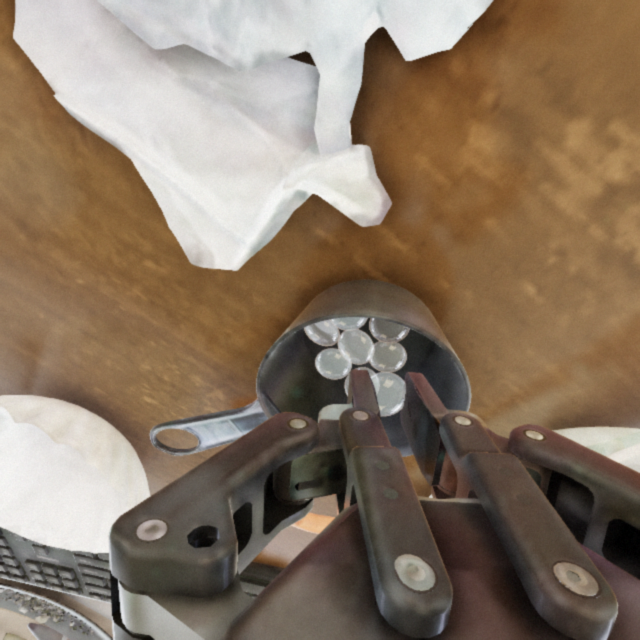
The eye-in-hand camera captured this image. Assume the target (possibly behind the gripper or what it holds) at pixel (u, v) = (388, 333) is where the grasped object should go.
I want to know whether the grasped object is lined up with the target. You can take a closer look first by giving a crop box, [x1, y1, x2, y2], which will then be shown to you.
[290, 280, 440, 430]
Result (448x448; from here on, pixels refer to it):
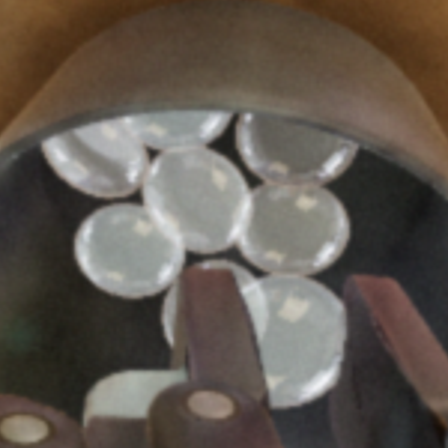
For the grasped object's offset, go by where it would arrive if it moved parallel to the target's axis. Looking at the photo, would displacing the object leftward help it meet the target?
No
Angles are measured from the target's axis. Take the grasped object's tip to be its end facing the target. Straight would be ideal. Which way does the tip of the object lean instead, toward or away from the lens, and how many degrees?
Away from the lens, 14.8°
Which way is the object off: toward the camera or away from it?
Away from the camera, 4 mm.
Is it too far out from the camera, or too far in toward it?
Too far out from the camera, 4 mm.
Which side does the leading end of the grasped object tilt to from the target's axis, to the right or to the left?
left
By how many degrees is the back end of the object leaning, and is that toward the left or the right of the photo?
10.2°, toward the right.
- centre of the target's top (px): [295, 158]
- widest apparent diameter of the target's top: 75 px
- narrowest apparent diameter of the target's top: 58 px
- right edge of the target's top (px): [333, 161]
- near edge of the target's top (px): [297, 128]
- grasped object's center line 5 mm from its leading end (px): [282, 347]
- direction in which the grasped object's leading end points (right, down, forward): [0.00, -0.37, 0.93]
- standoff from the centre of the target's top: 33 mm
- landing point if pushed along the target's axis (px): [286, 176]
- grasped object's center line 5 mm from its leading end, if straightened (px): [275, 355]
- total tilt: 17.9°
